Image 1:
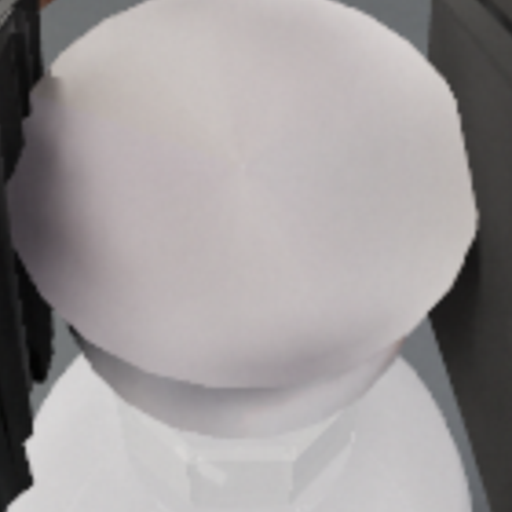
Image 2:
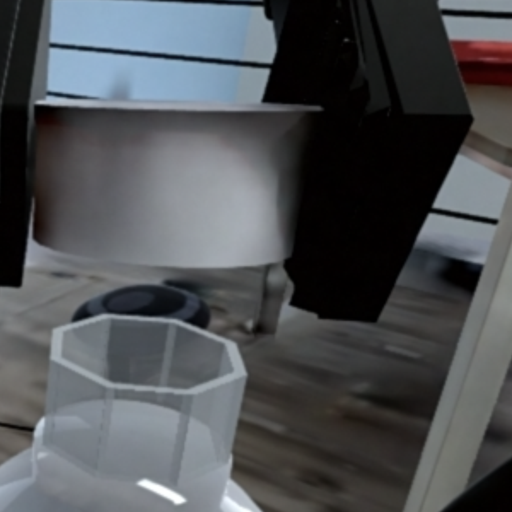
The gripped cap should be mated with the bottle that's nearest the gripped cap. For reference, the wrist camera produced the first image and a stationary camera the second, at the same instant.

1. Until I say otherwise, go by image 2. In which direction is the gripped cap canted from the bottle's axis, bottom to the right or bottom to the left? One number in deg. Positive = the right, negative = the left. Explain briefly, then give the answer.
Bottom at (157, 241)
10 mm back along its center line: (167, 160)
If it were straight, that would be at (169, 162)
The difference has a component of 2.0 px to the left
At about 8.56 px/mm, that's 2.0 / 8.56 = 0.2 mm
Its top leans asin(0.2 / 10) = 1° that way, so its bottom points to the right
Answer: 1
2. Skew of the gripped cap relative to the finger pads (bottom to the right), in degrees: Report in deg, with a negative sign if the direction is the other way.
0
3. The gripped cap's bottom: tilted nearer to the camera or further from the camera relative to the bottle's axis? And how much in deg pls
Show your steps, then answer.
If it were straight, the gripped cap would be seen about 73° from end-on
It's seen about 80° from end-on
Its top leans 80 - 73 = 7° further from the camera, so its bottom points nearer to the camera
Answer: 7° nearer
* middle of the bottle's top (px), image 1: (237, 347)
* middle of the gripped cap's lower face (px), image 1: (240, 264)
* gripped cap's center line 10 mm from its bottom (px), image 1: (241, 205)
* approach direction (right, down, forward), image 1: [0.06, 0.60, 0.79]
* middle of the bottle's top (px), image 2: (144, 350)
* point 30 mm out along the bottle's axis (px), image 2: (178, 120)
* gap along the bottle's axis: 15.0 mm
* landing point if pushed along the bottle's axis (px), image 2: (141, 350)
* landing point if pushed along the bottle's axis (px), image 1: (241, 348)
